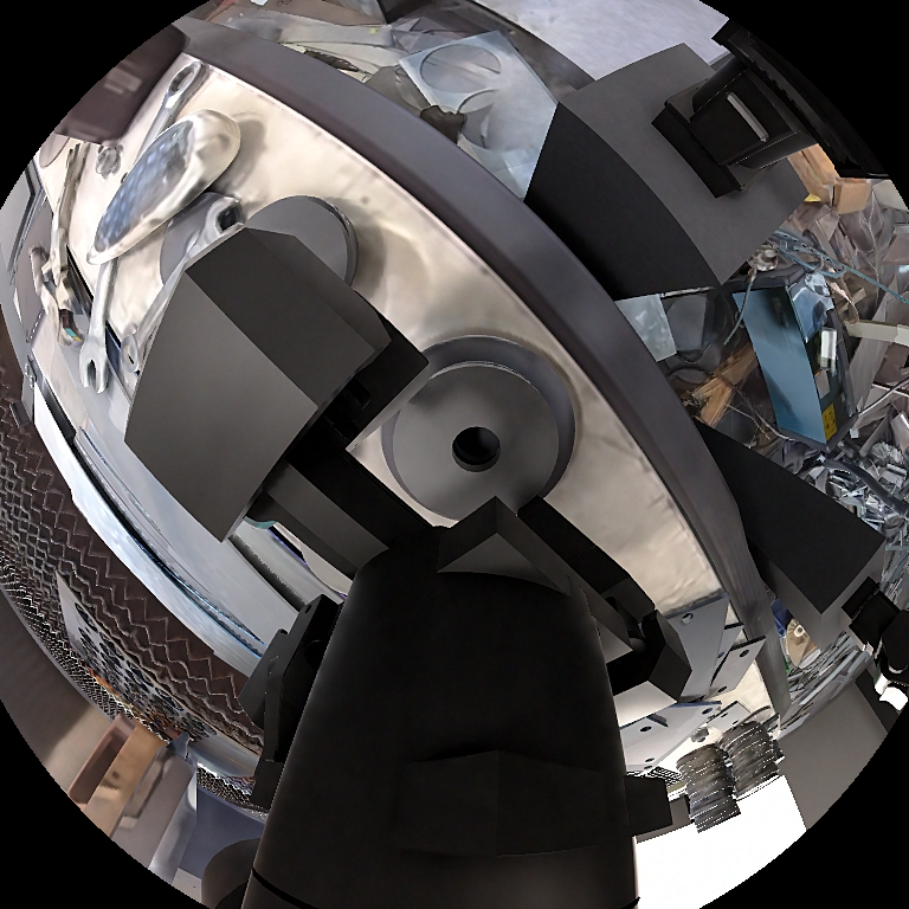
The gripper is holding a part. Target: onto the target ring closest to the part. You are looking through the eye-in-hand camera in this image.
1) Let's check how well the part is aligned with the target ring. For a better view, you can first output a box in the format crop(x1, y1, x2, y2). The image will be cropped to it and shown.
crop(320, 320, 620, 620)
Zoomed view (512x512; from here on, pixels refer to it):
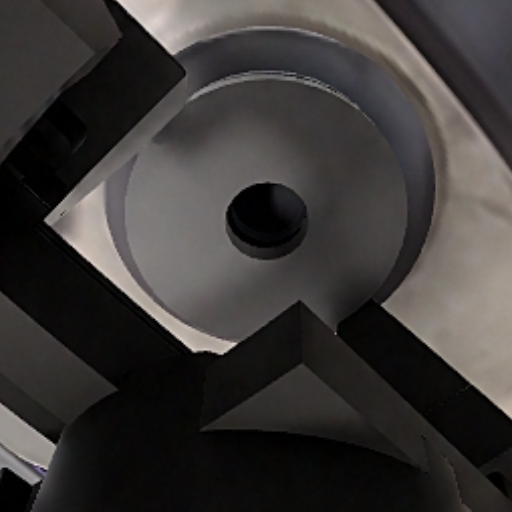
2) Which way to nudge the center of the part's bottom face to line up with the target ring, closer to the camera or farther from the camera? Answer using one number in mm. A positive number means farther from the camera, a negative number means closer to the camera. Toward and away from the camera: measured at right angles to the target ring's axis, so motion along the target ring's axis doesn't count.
0.4
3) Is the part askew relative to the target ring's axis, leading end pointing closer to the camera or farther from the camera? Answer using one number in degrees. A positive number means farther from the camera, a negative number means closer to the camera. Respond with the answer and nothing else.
-4
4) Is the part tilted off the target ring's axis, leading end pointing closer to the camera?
yes
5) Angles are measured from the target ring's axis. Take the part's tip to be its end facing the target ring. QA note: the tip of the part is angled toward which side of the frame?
Left
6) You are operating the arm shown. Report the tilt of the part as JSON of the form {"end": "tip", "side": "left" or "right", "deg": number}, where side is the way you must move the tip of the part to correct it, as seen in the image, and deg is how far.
{"end": "tip", "side": "right", "deg": 3}
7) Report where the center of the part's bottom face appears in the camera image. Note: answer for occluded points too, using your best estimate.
(266, 211)
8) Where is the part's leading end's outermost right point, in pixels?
(400, 213)
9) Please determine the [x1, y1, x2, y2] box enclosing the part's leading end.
[130, 75, 400, 327]
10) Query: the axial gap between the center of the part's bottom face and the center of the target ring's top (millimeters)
6.7
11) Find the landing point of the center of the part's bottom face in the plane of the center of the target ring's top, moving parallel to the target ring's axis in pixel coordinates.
(266, 204)
